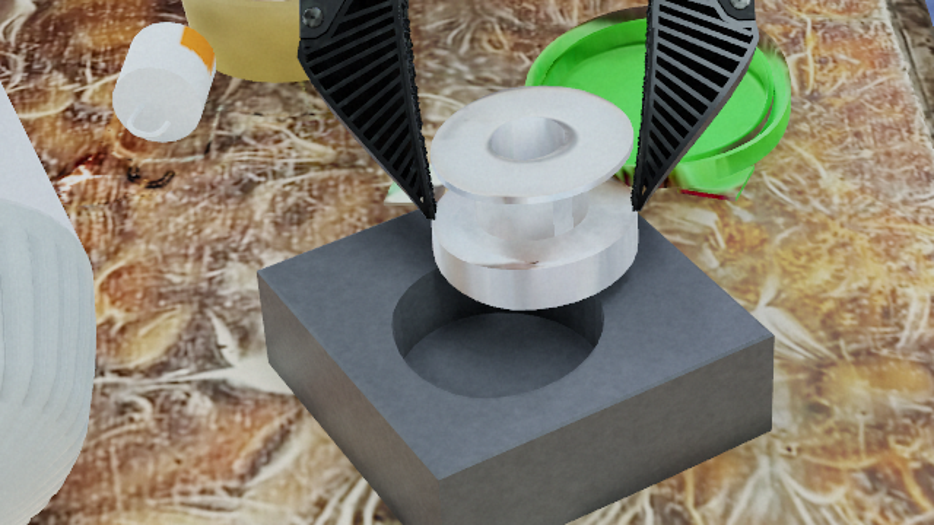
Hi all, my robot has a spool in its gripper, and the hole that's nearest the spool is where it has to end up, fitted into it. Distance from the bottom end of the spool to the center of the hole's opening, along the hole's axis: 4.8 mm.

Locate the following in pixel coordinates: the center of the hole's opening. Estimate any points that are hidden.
(494, 323)
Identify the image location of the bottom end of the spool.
(531, 247)
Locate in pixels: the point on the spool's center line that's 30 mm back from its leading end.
(527, 143)
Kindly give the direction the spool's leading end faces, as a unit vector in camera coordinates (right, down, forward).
[0.05, 0.83, 0.55]
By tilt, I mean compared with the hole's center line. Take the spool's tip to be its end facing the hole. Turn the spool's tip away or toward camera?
away
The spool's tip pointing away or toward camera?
toward
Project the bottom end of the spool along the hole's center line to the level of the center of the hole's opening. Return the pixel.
(532, 262)
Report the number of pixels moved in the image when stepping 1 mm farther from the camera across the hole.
2.6
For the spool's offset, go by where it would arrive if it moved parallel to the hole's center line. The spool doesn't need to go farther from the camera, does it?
No, it doesn't.
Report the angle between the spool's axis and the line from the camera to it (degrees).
57°
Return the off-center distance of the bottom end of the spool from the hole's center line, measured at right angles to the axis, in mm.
25.5 mm
